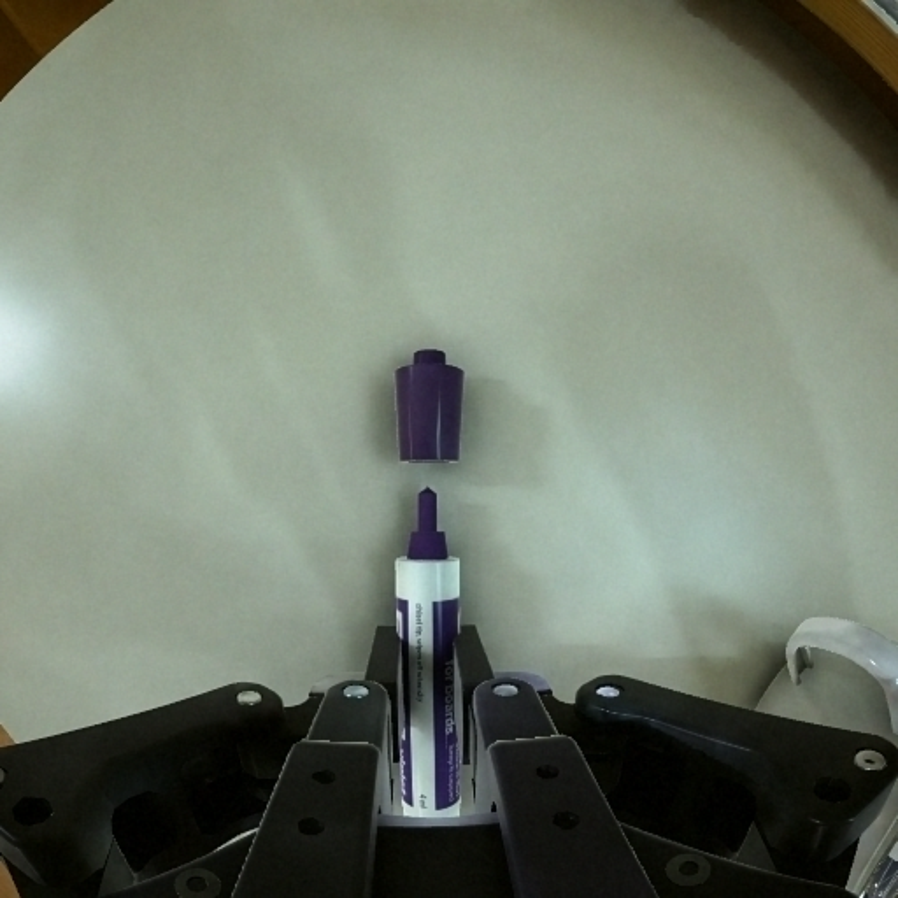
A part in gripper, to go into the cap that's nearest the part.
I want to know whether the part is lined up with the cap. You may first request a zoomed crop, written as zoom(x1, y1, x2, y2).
zoom(310, 410, 490, 590)
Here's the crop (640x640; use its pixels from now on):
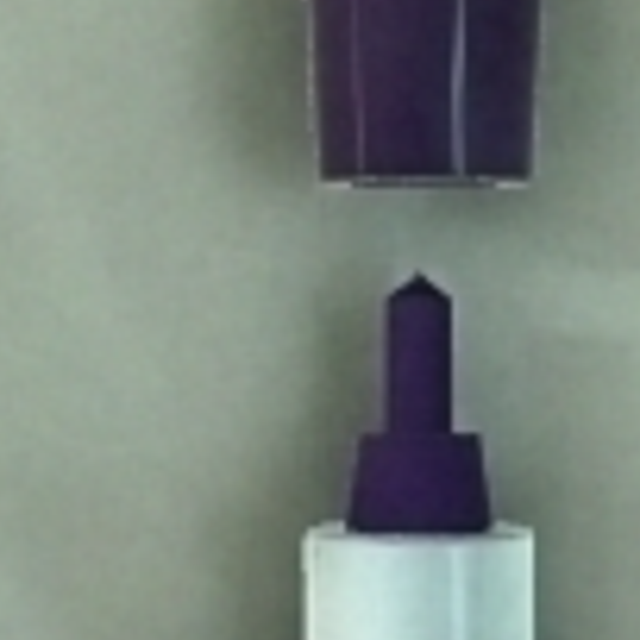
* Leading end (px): (418, 271)
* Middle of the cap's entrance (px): (424, 183)
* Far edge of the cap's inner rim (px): (424, 187)
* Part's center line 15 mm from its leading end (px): (418, 474)
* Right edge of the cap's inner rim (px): (501, 183)
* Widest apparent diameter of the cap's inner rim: 154 px
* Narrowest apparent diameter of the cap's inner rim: 7 px
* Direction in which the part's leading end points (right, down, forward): [0.00, -0.99, 0.15]
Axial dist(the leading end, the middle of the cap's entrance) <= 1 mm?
No
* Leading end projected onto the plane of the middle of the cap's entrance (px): (418, 184)
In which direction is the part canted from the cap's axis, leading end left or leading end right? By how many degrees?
0 deg
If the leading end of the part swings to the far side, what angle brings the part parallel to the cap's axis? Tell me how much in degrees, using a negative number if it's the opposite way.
-4
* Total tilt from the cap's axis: 4 deg
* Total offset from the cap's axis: 1.7 mm
